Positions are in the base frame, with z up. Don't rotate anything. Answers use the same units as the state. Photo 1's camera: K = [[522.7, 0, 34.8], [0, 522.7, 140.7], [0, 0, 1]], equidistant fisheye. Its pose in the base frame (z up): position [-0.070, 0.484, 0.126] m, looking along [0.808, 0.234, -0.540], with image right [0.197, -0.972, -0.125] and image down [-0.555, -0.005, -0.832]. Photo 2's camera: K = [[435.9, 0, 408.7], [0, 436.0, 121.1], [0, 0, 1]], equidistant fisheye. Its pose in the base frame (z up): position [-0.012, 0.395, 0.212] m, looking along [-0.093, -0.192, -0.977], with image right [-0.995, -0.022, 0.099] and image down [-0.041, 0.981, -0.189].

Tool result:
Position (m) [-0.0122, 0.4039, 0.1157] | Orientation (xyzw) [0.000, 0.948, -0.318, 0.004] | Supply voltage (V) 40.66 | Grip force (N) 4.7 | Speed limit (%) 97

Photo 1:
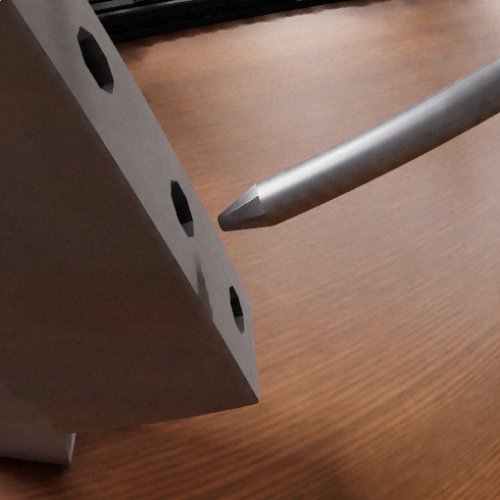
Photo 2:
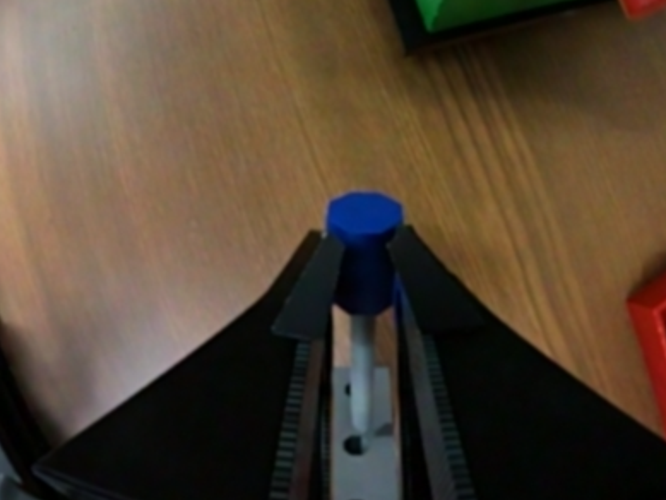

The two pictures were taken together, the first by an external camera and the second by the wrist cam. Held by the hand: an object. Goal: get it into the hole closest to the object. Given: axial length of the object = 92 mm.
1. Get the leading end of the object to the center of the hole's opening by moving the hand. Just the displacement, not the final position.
[0.0022, 0.0057, 0.0011]
